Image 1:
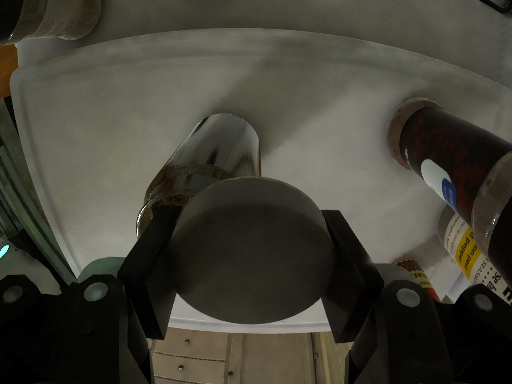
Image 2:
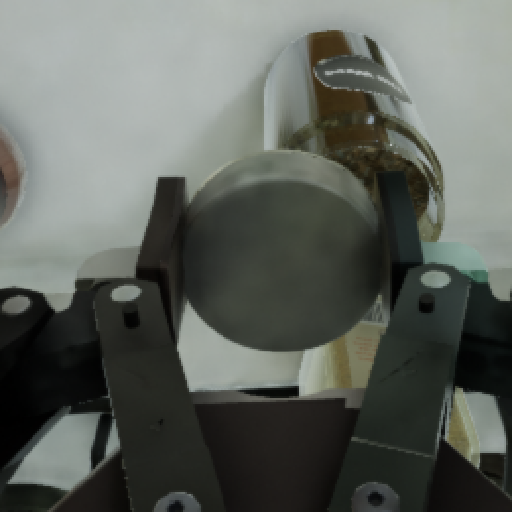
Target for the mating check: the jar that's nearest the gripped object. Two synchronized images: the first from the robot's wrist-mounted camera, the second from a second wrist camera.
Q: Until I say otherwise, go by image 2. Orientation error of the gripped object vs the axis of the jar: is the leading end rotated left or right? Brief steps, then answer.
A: Leading end at [282, 238]
10 mm back along its center line: [282, 261]
If it were straight, that would be at [283, 260]
The difference has a component of 1.2 px left
At about 4.6 px/mm, that's 1.2 / 4.6 = 0.3 mm
Its rear end leans asin(0.3 / 10) = 2° that way, so its leading end points right
Final answer: right
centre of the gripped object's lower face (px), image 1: [250, 245]
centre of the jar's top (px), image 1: [193, 243]
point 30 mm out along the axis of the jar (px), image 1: [170, 326]
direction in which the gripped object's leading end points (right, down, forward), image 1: [-0.02, -0.47, 0.88]
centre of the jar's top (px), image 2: [360, 218]
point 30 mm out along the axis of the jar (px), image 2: [375, 288]
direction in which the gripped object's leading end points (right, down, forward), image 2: [-0.01, -0.45, 0.89]
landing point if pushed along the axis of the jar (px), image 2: [282, 233]
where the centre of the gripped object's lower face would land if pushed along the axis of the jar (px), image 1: [251, 240]
